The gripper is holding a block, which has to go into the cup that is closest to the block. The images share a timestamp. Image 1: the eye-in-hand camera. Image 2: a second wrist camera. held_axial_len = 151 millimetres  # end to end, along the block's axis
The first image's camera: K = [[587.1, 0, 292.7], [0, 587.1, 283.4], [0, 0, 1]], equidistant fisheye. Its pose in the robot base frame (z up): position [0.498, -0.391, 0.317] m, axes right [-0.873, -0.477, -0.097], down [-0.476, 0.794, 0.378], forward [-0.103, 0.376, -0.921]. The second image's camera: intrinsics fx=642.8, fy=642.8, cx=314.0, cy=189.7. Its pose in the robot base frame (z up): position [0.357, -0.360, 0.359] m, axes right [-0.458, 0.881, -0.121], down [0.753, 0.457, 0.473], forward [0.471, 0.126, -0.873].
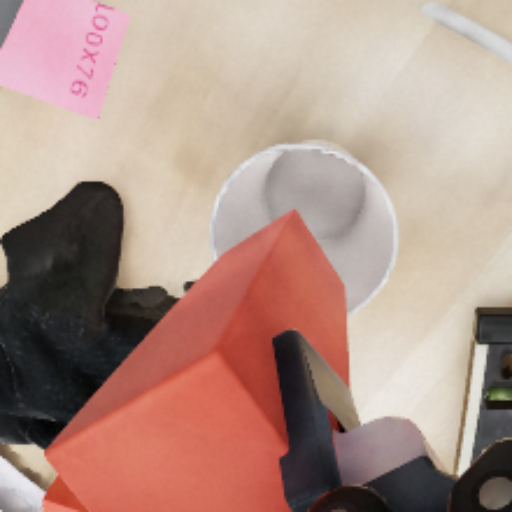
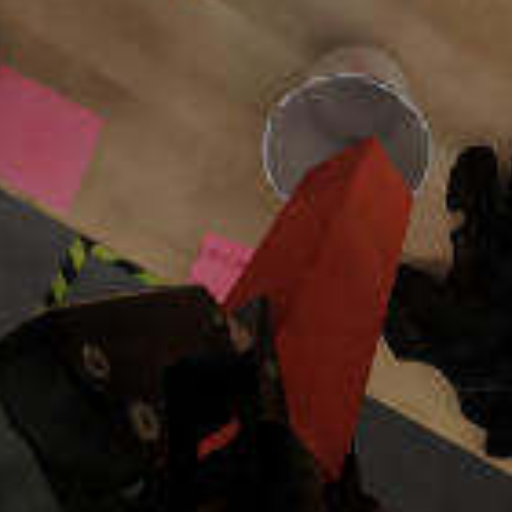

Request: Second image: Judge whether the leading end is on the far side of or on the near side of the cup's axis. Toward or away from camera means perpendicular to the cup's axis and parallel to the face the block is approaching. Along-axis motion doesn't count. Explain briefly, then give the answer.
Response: The second image: leading end at (360, 184), cup at (345, 156)
The first image: leading end at (282, 270), cup at (301, 240)
Let g be the gap along the axis, d the offset away from the second image's camera, and s the offset to the right in the second image
s ≈ 8.5 mm
In the second image it looks 10.8 mm out along the axis: 0.43 g + 0.9 d - 0.03 s = 10.8
In the first image it looks -3.9 mm across the axis (right is positive): -0.99 d + 0.12 s = -3.9
Solving: g = 15.3 mm, d = 5.0 mm
Answer: far side
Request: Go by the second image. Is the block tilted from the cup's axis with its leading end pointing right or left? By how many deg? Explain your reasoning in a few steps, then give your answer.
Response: Leading end at (360, 184)
50 mm back along its center line: (335, 241)
If it were straight, that would be at (352, 245)
The difference has a component of 18.0 px left
At about 2.65 px/mm, that's 18.0 / 2.65 = 6.8 mm
Its rear end leans asin(6.8 / 50) = 8° that way, so its leading end points right
Answer: right, 8 degrees
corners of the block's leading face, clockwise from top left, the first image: (219, 255), (295, 207), (346, 286), (271, 331)
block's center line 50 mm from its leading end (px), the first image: (268, 308)
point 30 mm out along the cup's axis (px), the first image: (294, 265)
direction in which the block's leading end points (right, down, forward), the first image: [0.07, -0.25, 0.97]
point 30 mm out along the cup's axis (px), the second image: (340, 187)
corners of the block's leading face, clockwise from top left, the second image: (306, 169), (374, 133), (416, 198), (347, 230)
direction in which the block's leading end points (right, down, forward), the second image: [0.25, -0.44, 0.86]
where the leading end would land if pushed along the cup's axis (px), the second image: (362, 168)
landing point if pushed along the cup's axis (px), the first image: (287, 257)
